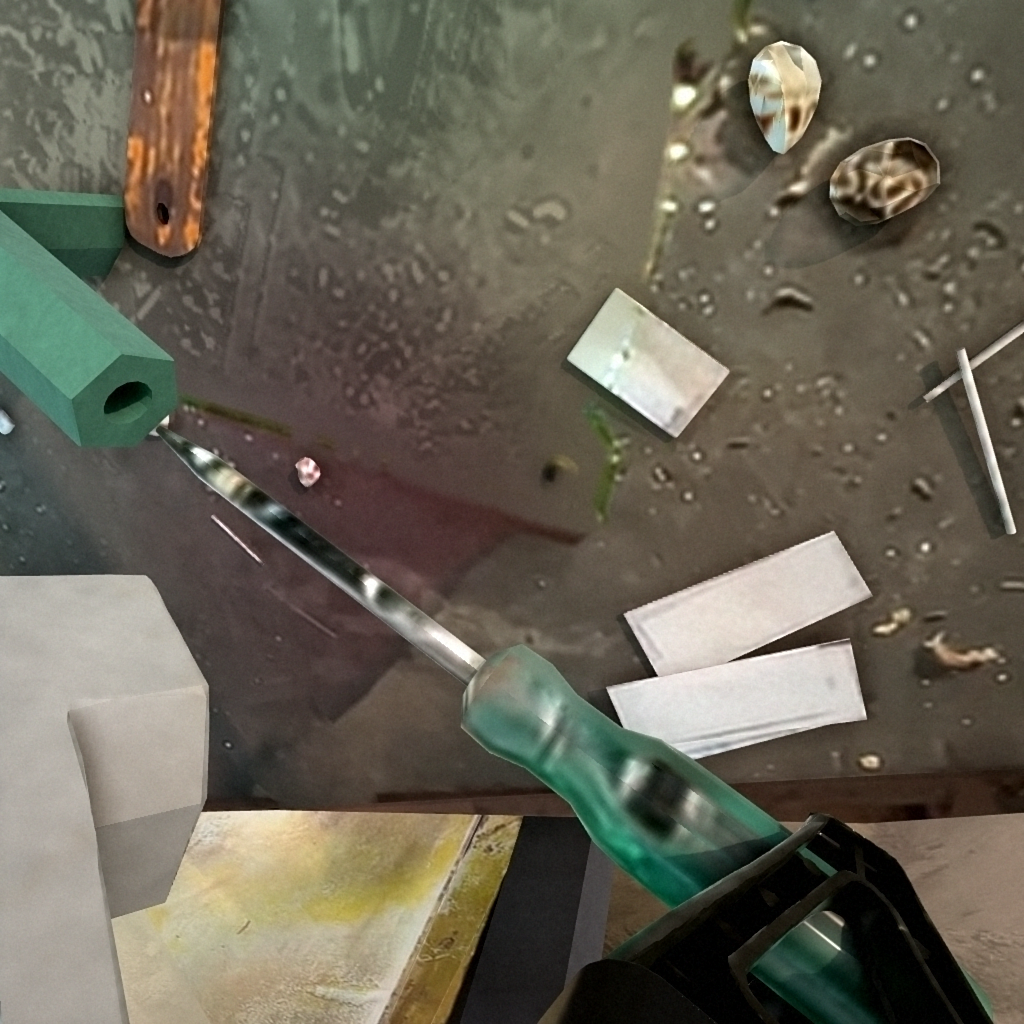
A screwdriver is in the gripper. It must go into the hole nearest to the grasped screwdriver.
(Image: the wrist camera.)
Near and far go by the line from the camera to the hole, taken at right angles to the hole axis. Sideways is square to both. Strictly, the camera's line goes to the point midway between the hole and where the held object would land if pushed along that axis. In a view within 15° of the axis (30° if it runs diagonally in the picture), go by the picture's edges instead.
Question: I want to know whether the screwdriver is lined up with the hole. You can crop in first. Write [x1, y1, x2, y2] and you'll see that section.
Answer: [40, 330, 220, 510]
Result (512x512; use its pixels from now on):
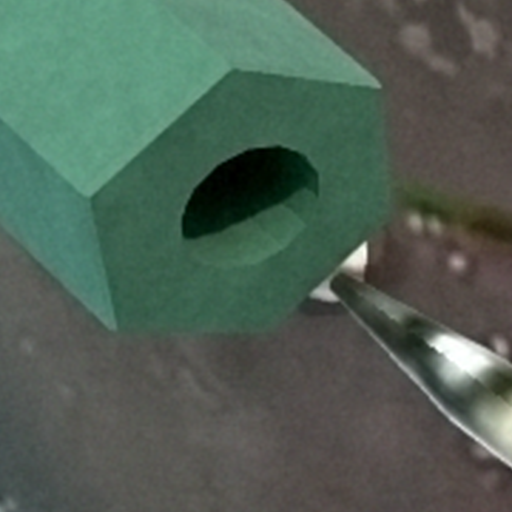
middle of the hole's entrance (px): [251, 208]
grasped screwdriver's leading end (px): [339, 282]
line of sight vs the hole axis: 49 degrees
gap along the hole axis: 1 mm
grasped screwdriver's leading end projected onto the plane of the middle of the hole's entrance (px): [329, 273]
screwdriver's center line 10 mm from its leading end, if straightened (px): [431, 366]
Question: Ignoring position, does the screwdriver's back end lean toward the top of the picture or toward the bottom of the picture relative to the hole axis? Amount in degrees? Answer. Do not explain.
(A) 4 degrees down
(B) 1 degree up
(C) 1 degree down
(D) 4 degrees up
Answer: D
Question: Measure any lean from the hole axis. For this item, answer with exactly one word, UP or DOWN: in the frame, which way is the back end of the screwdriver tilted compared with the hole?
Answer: UP
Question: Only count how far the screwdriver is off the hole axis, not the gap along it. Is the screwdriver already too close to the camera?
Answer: No
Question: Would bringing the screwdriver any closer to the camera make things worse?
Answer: No
